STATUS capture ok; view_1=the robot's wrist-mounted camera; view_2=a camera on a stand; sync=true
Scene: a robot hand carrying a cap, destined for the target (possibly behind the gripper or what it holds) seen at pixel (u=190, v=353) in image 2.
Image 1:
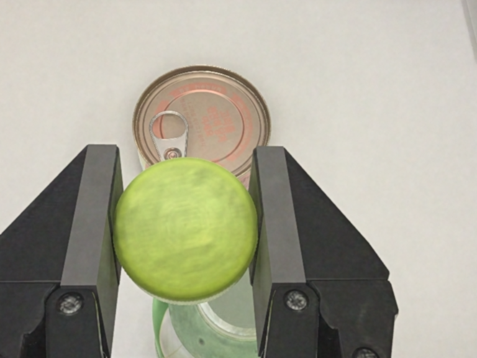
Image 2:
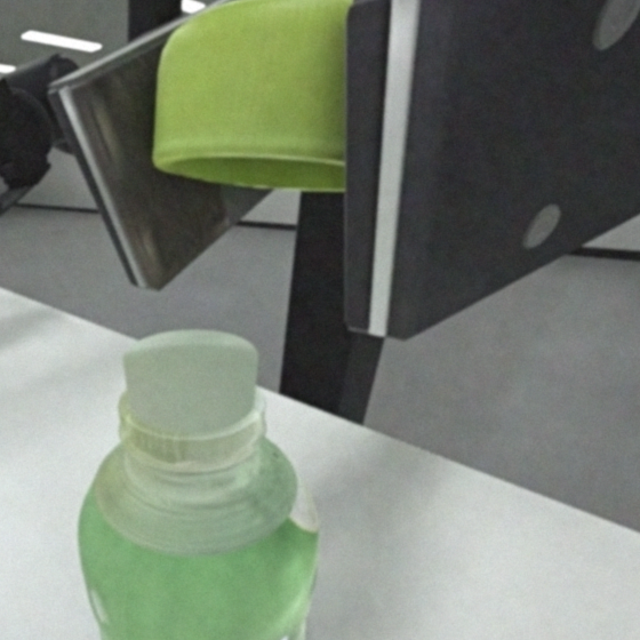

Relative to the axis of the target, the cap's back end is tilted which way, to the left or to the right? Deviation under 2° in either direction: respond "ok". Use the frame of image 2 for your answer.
Right
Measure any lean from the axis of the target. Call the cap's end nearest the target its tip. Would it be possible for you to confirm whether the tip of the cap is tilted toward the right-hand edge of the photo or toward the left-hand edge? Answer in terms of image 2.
It is tilted toward the left-hand edge.
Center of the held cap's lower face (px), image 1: (186, 234)
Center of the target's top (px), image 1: (251, 273)
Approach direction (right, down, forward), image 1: [-0.06, 0.40, 0.91]
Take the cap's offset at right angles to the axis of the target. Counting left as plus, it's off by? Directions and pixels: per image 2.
-12 mm
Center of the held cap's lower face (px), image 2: (275, 176)
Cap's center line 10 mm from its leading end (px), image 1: (185, 226)
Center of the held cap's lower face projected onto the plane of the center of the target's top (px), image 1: (188, 268)
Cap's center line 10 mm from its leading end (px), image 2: (290, 75)
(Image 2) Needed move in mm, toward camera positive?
-12 mm
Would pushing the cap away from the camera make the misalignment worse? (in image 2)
No
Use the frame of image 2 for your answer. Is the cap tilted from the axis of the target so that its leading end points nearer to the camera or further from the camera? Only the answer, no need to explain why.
Nearer
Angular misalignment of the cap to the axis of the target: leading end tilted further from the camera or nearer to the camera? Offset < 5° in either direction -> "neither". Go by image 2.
Nearer
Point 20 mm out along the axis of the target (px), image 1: (258, 252)
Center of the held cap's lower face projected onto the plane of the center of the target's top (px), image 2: (258, 382)
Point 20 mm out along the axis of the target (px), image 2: (187, 241)
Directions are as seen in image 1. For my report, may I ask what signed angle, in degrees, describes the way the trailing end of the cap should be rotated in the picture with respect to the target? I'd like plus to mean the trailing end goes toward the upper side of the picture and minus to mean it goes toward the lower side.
+9°
